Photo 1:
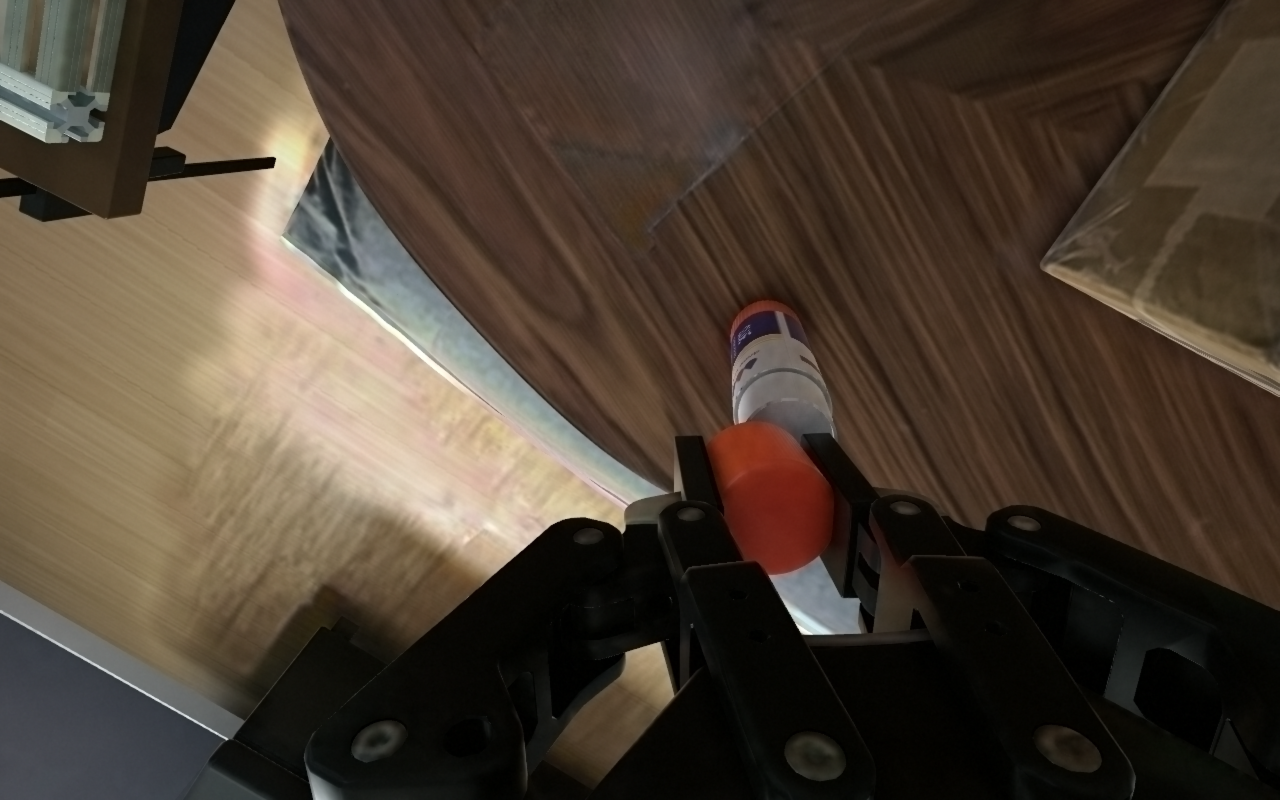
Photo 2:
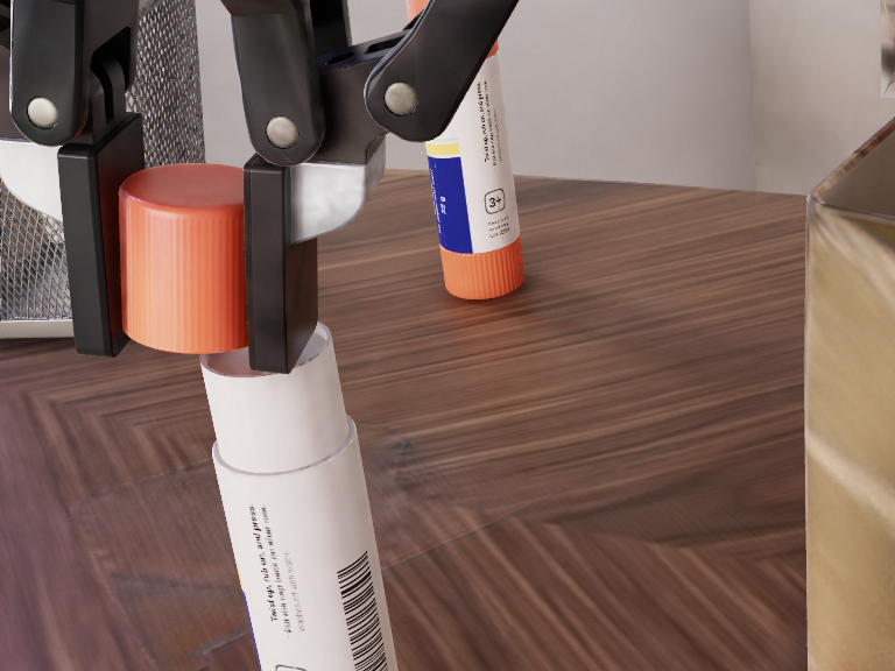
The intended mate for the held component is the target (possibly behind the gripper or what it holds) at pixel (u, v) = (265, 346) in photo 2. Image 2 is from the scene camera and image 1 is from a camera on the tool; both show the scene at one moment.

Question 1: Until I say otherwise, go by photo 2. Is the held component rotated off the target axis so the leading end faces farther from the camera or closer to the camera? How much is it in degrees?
closer, 1°
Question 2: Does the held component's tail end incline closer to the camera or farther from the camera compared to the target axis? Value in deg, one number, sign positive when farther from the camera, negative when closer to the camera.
1
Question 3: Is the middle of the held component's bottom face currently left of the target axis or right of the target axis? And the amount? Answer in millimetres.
left, 11 mm
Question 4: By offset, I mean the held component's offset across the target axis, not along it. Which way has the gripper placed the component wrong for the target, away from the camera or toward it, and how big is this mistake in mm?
Toward the camera, 1 mm.
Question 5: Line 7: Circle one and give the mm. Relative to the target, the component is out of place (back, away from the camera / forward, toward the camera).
Forward, toward the camera, 1 mm
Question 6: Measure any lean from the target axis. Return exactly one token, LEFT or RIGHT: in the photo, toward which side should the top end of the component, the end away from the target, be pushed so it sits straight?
LEFT
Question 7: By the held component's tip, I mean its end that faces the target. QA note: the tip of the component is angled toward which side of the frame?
Left
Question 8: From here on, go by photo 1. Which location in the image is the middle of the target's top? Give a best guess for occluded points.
x=788, y=442
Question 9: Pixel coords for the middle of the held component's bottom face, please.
x=751, y=473
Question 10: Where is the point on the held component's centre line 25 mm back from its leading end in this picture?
x=775, y=519
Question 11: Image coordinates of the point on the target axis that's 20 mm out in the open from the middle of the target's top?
x=796, y=480
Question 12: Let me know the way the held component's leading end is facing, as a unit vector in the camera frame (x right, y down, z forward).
[-0.05, -0.28, 0.96]
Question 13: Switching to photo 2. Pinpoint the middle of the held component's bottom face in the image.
x=199, y=323
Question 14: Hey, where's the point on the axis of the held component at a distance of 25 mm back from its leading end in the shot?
x=198, y=186
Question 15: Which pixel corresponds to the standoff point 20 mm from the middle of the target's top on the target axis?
x=245, y=243
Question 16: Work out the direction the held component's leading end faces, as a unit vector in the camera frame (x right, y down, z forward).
[-0.05, 0.92, 0.39]
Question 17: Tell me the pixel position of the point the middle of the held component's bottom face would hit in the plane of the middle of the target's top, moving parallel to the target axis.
x=207, y=361
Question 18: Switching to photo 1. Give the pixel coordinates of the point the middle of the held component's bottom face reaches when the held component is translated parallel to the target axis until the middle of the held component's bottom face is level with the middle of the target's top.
x=749, y=460
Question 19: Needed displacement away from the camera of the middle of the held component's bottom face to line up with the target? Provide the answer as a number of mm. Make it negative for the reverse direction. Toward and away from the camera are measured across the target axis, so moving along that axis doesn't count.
-4
